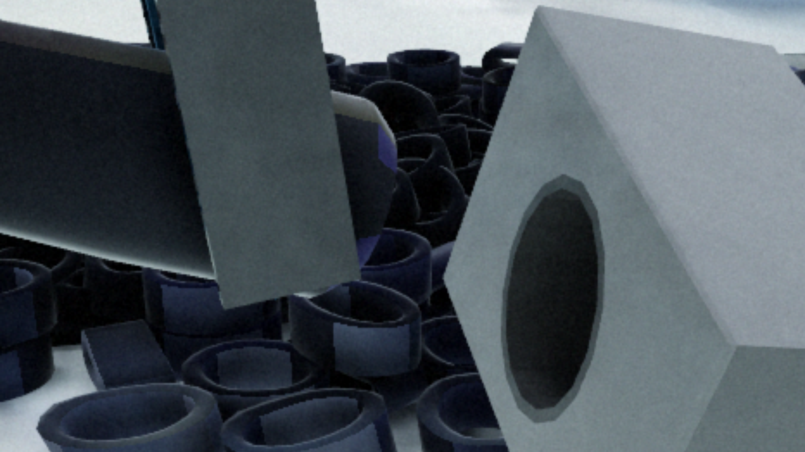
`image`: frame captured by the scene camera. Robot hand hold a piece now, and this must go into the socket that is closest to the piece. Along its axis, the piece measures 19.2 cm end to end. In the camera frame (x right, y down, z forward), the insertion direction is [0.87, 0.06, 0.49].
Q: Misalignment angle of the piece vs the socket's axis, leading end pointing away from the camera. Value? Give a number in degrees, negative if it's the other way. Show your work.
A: Leading end at x=369, y=202
30 mm back along its center line: x=144, y=152
If it were straight, that would be at x=139, y=181
The difference has a component of 1.3 px towards the camera
At about 1.3 px/mm, that's 1.3 / 1.3 = 1.0 mm
Its tail end leans asin(1.0 / 30) = 2° that way, so its leading end points away from the camera
So: 2
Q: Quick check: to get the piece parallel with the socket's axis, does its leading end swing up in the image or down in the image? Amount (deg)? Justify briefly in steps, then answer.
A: Leading end at x=369, y=202
30 mm back along its center line: x=144, y=152
If it were straight, that would be at x=139, y=181
The difference has a component of 29.0 px up in the image
At about 7.89 px/mm, that's 29.0 / 7.89 = 3.7 mm
Its tail end leans asin(3.7 / 30) = 7° that way, so its leading end points down in the image
So: Up, 7°
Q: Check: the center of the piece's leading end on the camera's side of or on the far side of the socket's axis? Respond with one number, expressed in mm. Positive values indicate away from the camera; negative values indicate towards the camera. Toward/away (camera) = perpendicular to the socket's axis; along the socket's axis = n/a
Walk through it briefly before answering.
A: Leading end at x=369, y=202, socket at x=549, y=299
Gap along the axis ≈ 21.8 mm
Pushed straight in, it lands at x=515, y=216
Its miss has a component of 39.4 px away from the camera
Scale that way ≈ 2.89 px/mm
Offset = 39.4 / 2.89 = 13.6 mm
So: 13.6
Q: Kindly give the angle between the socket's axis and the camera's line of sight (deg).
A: 65°
